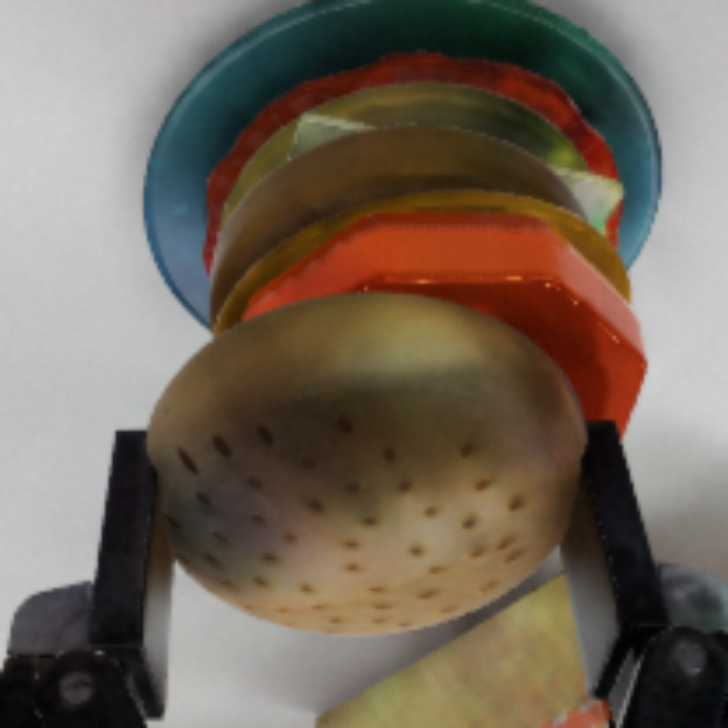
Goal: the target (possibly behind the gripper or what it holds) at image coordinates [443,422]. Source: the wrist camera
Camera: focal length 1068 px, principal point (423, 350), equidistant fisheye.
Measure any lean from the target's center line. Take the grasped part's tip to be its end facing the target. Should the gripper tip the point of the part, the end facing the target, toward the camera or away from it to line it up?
Toward the camera

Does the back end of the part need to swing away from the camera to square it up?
Yes

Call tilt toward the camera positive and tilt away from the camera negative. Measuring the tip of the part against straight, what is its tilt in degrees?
-4.1°

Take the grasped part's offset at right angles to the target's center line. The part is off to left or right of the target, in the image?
Left

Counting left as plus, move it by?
-13 mm

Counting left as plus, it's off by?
13 mm

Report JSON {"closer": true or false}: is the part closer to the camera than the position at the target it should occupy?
{"closer": false}

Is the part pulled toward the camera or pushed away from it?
pushed
